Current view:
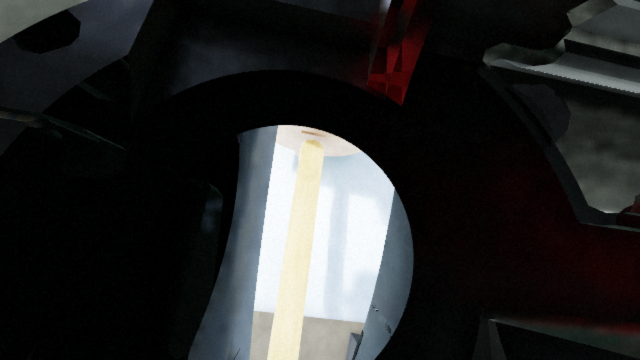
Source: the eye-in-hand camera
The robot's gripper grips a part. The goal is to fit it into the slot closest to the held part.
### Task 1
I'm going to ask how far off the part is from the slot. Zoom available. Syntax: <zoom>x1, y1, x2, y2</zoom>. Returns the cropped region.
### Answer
<zoom>240, 100, 360, 220</zoom>
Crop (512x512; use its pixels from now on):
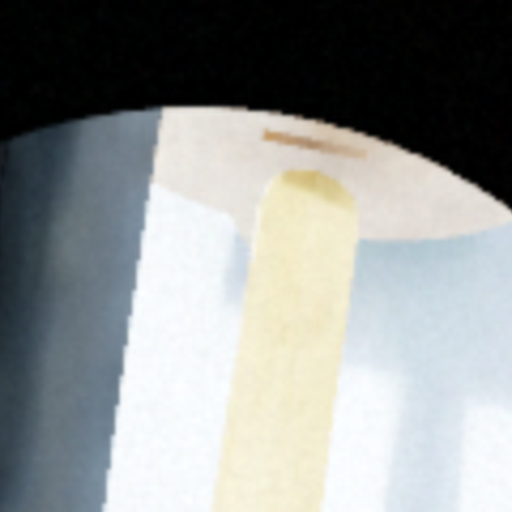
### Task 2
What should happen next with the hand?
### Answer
Twist the part 13° counterclockwise, as seen from its rear end. Then slide it straight in.
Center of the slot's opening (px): [315, 145]
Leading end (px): [314, 173]
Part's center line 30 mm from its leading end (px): [276, 446]
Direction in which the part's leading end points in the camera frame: [0.12, -0.95, 0.27]
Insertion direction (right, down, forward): [0.15, -0.96, 0.24]
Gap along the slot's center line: 3.3 mm
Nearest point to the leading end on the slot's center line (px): [311, 172]
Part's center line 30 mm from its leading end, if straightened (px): [269, 446]
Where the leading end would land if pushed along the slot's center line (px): [319, 146]
